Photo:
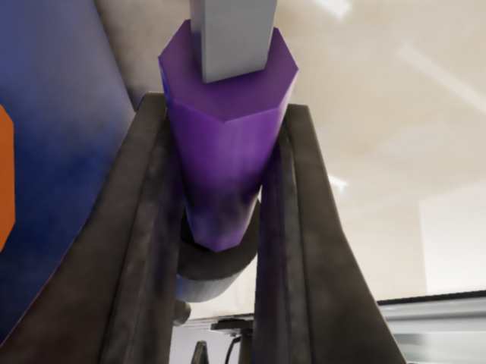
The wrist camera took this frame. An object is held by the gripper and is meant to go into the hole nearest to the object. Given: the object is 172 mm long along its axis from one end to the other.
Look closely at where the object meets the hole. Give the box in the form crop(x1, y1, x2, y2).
crop(130, 110, 310, 290)
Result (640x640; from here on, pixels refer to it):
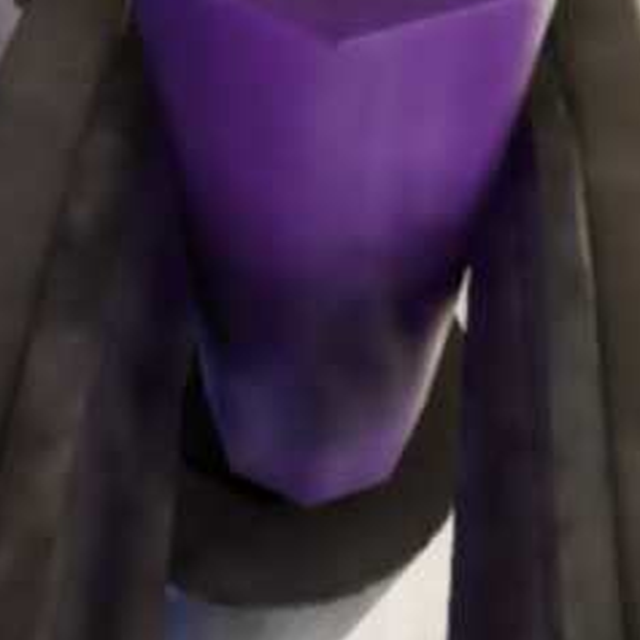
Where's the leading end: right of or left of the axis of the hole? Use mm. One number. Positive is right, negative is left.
3
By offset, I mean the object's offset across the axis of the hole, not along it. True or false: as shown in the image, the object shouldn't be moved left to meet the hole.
False
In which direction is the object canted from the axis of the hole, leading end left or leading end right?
Right
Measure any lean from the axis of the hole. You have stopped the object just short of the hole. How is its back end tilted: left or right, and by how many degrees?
Left, 5°
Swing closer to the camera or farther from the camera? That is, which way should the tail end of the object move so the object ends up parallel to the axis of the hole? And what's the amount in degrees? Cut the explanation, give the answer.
Farther, 4°
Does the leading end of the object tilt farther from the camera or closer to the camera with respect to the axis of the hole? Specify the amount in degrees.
Farther, 4°
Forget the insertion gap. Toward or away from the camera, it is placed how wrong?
Too much toward the camera
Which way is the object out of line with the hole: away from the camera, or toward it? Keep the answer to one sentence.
It is out of line toward the camera.
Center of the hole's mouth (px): (274, 391)
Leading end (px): (315, 400)
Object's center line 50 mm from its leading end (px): (341, 9)
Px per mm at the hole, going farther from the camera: 13.0
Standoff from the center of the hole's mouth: 4 mm
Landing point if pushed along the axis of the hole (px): (307, 419)
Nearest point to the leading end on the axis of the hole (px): (280, 370)
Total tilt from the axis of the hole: 6°
